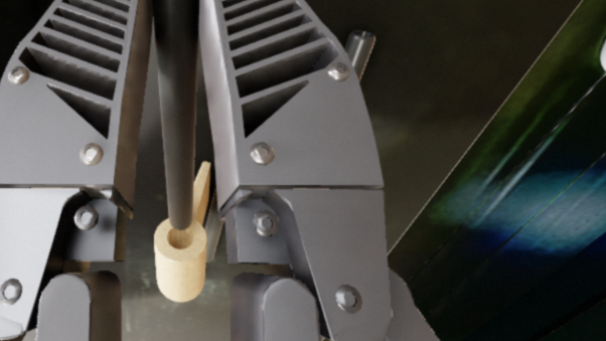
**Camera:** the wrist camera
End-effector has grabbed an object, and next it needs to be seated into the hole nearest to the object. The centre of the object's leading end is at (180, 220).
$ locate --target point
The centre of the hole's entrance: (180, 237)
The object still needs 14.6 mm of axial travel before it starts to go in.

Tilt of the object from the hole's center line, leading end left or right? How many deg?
Right, 1°
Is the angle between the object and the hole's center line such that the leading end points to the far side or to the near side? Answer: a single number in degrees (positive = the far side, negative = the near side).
+12
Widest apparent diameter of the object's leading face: 23 px
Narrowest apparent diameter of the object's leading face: 22 px
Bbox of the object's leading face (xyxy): [169, 209, 192, 231]
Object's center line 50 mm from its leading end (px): (179, 168)
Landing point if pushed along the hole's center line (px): (180, 236)
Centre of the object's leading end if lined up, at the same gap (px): (180, 220)
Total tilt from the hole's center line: 12°
